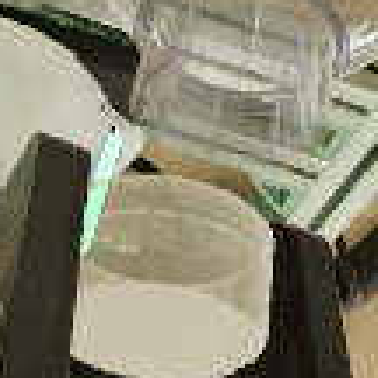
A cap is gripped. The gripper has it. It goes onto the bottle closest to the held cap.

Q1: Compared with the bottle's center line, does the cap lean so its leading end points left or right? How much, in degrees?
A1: 5° left
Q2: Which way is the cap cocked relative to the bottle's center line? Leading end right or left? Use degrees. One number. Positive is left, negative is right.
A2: 5
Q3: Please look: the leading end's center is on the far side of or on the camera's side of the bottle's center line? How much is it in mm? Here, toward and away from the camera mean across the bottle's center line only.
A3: 11 mm to the far side
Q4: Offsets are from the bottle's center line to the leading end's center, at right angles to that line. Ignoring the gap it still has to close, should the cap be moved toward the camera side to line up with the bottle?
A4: Yes
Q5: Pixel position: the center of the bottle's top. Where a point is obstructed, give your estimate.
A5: [228, 112]
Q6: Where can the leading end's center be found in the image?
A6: [162, 236]
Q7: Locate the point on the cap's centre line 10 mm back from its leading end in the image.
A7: [154, 310]
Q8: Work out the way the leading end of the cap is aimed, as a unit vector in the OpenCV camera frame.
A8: [0.12, -0.74, 0.66]
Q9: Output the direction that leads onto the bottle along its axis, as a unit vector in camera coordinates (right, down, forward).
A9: [0.21, -0.74, 0.64]
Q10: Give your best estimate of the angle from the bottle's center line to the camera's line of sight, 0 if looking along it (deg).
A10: 53
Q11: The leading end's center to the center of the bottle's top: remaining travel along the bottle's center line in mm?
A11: 13 mm
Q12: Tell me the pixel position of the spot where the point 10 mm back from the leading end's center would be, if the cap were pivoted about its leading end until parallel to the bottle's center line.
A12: [147, 310]
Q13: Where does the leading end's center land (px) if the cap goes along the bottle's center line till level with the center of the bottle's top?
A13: [179, 153]
